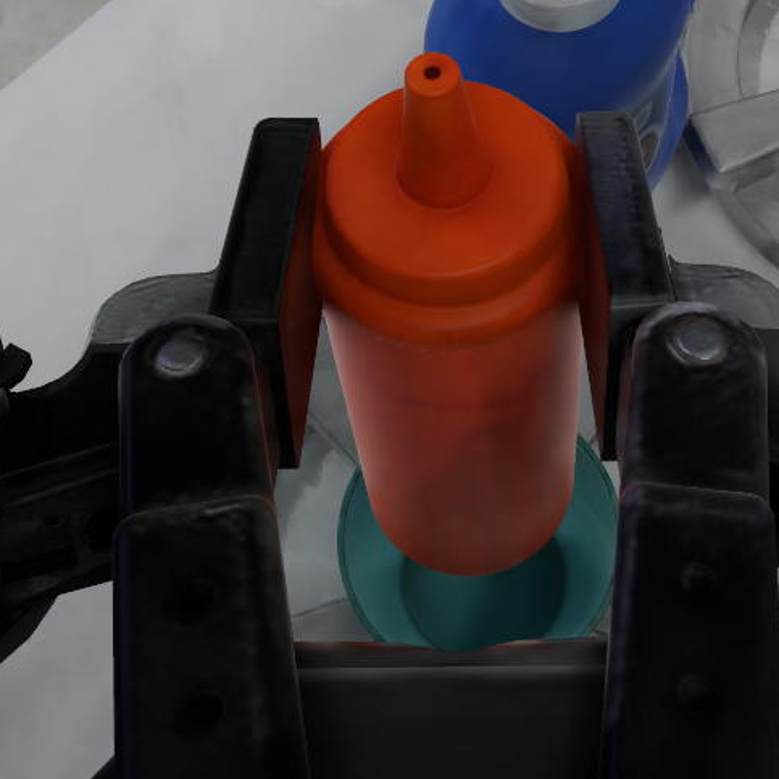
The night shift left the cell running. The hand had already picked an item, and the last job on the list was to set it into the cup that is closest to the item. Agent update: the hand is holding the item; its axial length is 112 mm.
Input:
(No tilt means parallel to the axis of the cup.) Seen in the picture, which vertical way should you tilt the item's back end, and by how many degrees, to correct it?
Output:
Down, 11°
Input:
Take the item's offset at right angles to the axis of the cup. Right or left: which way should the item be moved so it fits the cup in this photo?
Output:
right
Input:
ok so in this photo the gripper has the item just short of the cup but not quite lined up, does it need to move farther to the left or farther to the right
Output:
farther to the right
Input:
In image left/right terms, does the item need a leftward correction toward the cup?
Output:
No
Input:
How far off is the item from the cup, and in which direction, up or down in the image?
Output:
9 mm up
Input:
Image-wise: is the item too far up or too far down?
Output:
Too far up
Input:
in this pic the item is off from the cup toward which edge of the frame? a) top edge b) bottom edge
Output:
a
